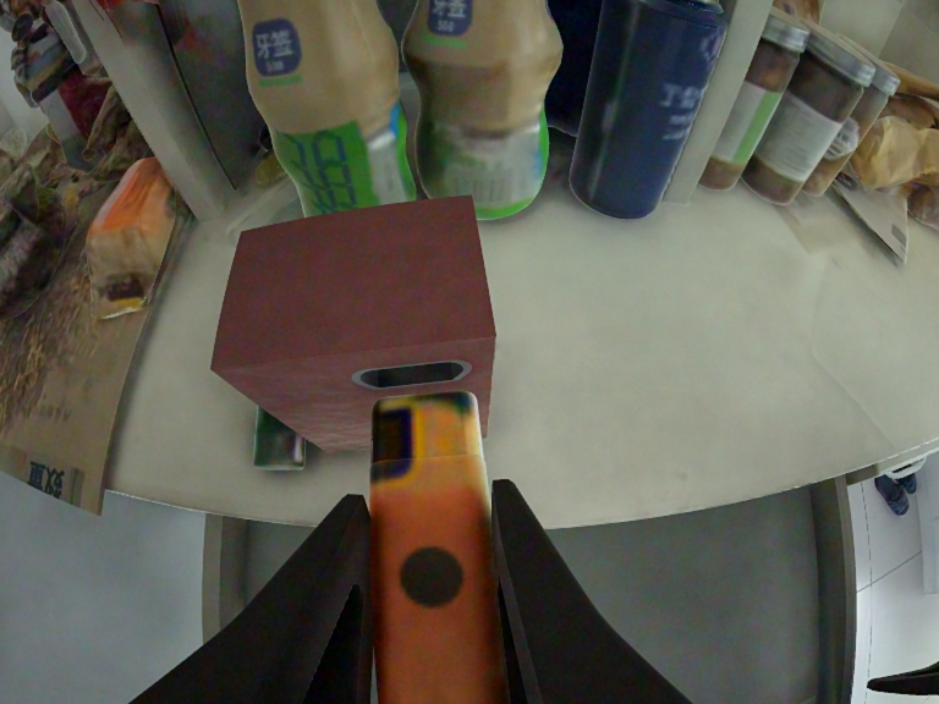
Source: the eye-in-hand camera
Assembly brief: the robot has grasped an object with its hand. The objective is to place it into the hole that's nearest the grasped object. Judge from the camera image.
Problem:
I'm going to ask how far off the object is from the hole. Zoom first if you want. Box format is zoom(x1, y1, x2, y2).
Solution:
zoom(260, 224, 740, 704)
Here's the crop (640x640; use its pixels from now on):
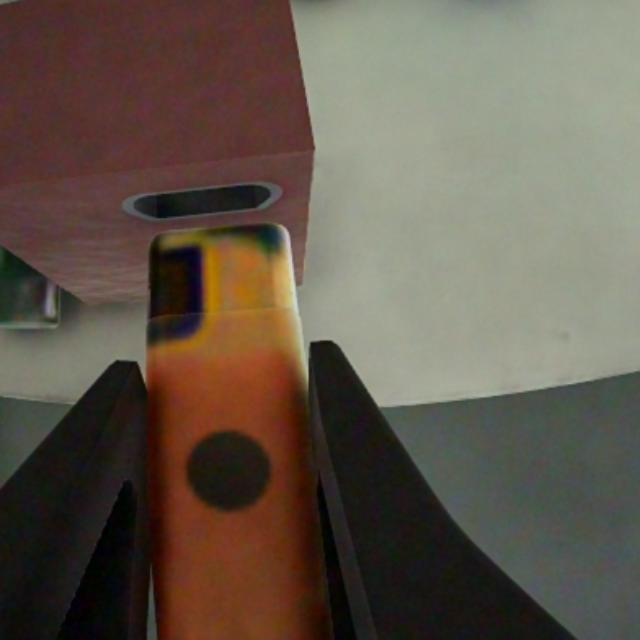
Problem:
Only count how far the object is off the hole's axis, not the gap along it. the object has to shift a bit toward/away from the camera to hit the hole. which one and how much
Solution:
away, 2 mm
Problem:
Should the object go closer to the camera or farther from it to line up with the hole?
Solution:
Farther
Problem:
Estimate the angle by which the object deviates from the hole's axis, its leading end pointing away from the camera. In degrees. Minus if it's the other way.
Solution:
9
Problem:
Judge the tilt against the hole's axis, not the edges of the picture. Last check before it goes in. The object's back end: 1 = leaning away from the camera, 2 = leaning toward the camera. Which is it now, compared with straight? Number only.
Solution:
2
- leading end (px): (218, 238)
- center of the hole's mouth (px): (202, 202)
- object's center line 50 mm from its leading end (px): (240, 568)
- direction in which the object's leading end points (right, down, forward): [-0.09, -0.81, 0.58]
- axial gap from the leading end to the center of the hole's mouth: 7 mm
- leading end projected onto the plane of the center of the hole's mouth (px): (215, 195)
